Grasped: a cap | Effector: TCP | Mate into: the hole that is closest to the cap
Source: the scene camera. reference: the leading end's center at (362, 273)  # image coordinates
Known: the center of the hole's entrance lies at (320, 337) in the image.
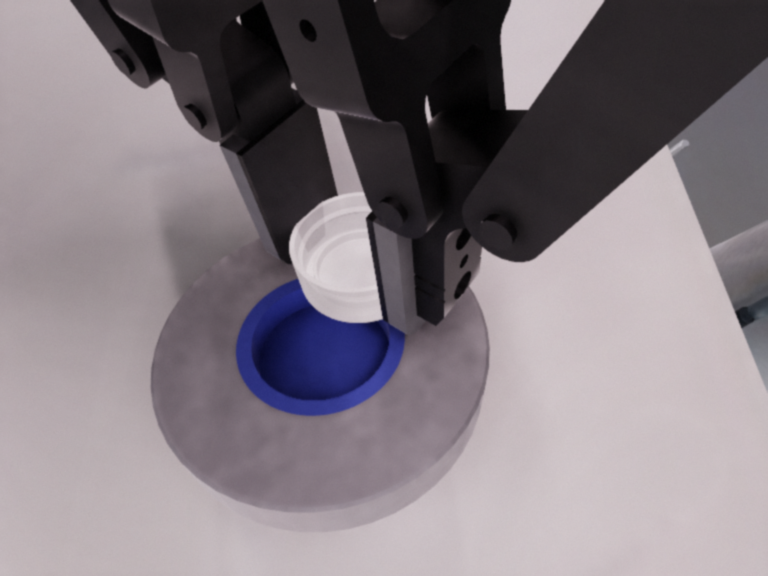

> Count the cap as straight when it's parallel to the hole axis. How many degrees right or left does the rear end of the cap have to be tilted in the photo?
2° right.
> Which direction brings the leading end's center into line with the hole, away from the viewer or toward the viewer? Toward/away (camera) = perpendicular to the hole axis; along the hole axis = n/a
toward
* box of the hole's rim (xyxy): [251, 284, 389, 400]
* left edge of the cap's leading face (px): (301, 285)
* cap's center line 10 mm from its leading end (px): (358, 246)
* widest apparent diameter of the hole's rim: 139 px
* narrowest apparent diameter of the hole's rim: 113 px
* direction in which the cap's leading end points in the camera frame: [0.07, 0.62, 0.78]
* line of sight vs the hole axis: 35 degrees
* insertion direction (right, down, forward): [0.04, 0.63, 0.78]
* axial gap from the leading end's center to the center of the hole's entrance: 2.0 mm
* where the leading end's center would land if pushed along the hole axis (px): (363, 278)
